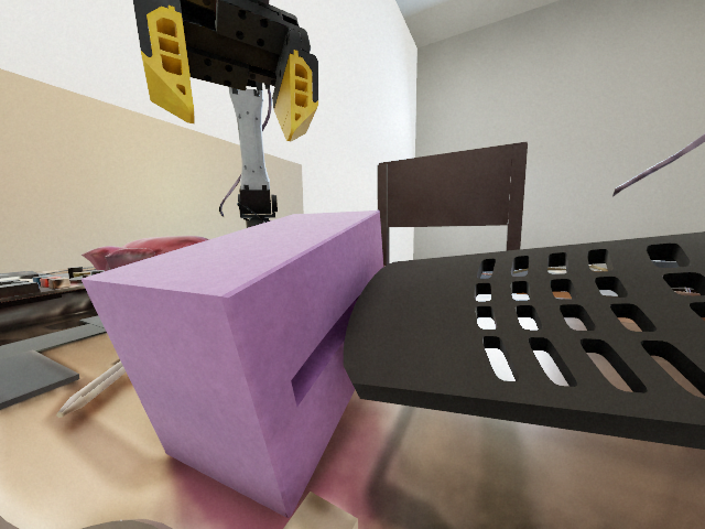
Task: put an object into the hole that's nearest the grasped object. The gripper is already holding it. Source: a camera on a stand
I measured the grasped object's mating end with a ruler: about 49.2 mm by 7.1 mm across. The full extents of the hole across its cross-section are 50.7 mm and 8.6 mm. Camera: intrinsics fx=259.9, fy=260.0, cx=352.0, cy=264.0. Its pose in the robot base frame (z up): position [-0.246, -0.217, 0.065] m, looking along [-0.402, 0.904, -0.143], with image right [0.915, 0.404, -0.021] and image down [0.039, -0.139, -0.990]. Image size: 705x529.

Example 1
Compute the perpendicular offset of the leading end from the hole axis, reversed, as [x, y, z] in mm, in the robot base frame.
[0.0, -4.9, -3.4]
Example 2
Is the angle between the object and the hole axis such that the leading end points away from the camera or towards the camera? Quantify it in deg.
Away, 4°
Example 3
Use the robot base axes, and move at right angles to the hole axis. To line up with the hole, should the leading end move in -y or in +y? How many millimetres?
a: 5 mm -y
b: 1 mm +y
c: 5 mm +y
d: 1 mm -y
a
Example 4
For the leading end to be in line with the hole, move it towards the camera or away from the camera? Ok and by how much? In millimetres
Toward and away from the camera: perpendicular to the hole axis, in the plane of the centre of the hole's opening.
Towards, 3 mm
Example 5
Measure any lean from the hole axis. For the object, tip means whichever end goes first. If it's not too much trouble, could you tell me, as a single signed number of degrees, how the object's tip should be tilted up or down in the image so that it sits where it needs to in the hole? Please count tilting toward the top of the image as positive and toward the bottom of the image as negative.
+7°
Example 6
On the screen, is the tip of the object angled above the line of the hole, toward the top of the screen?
No
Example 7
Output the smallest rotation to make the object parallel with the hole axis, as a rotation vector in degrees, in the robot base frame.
[0, 8, 1]
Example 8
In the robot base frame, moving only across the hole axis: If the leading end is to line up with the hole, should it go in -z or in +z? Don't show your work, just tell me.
-z
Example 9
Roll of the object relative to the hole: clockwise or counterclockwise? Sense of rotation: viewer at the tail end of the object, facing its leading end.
Counterclockwise
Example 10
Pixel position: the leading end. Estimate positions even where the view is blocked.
(357, 314)
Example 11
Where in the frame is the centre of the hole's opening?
(342, 329)
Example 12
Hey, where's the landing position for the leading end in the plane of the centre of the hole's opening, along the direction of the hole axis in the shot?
(348, 313)
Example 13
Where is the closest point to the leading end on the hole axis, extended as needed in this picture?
(351, 330)
